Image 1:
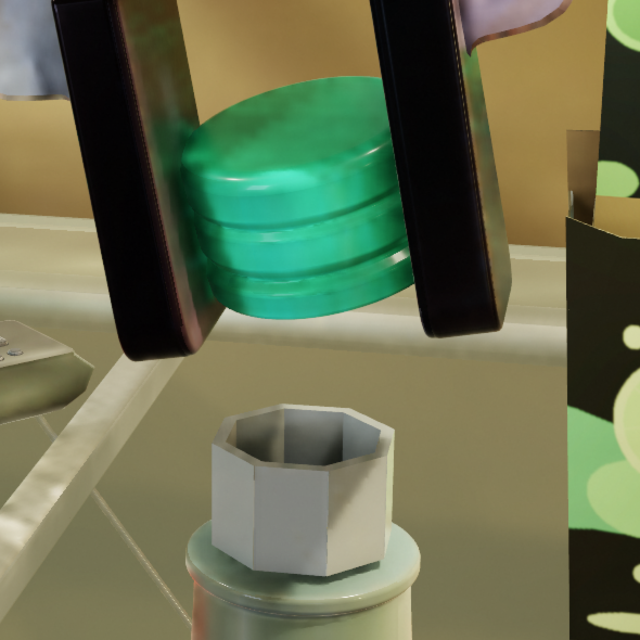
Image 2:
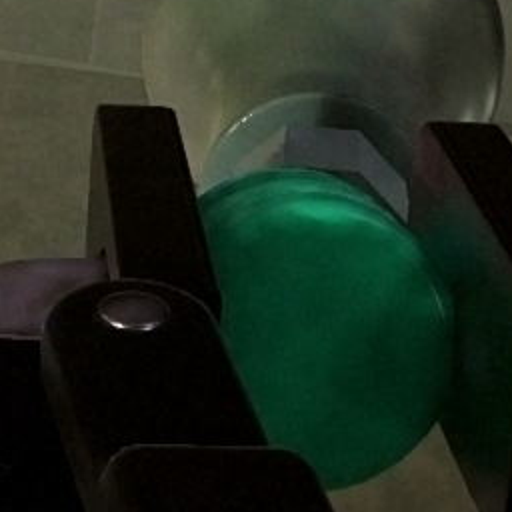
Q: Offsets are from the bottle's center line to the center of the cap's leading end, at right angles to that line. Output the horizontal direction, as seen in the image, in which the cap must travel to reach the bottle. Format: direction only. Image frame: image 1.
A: left
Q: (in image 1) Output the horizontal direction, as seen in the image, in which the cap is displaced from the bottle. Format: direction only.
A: right
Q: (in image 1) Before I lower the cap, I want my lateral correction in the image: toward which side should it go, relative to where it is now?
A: The left.
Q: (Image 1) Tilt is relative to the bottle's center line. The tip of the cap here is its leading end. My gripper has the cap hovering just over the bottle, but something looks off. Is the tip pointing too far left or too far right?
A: Too far right.
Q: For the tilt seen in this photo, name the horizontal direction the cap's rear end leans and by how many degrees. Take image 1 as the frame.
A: Left, 13°
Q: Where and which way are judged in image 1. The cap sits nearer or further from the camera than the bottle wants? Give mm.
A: Nearer, 4.8 mm.
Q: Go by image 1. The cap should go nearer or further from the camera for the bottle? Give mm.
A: Further, 4.8 mm.
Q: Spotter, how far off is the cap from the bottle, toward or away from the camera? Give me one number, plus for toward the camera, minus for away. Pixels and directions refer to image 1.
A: +4.8 mm
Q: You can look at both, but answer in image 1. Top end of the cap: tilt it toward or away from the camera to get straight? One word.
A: away
